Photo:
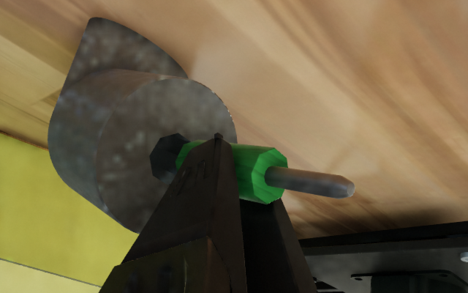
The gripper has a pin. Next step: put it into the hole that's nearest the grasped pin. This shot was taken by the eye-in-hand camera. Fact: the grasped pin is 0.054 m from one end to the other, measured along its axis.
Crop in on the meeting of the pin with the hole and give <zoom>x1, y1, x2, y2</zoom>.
<zoom>120, 60, 340, 280</zoom>
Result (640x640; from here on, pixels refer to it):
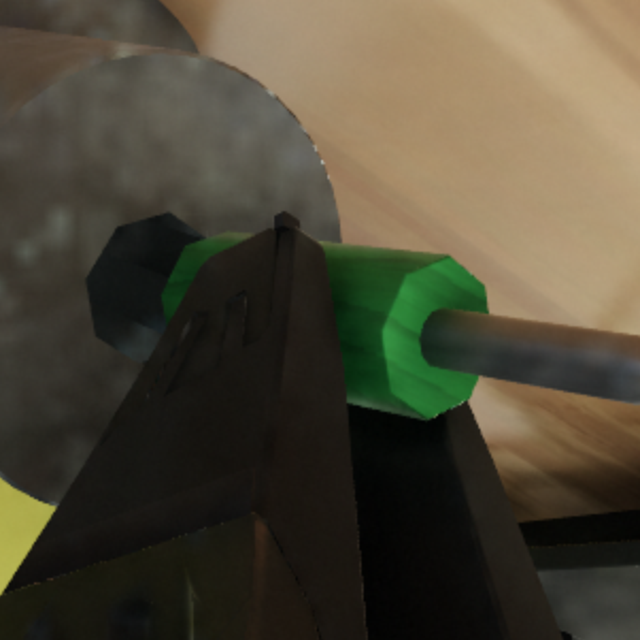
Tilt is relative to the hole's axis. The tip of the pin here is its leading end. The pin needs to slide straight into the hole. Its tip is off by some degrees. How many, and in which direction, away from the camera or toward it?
4 degrees, toward the camera.
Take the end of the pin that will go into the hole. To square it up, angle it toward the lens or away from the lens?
Away from the lens
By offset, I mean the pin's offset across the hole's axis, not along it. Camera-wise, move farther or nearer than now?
Nearer
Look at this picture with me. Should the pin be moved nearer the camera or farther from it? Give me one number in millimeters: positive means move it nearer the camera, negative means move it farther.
+3.4 mm
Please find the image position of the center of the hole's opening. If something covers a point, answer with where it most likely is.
(154, 287)
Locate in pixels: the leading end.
(216, 301)
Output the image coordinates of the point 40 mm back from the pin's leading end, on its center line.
(525, 351)
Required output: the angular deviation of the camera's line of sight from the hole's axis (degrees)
31°
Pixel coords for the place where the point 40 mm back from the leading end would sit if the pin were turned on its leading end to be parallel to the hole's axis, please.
(482, 405)
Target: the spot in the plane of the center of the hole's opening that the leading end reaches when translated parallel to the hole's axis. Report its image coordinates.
(184, 289)
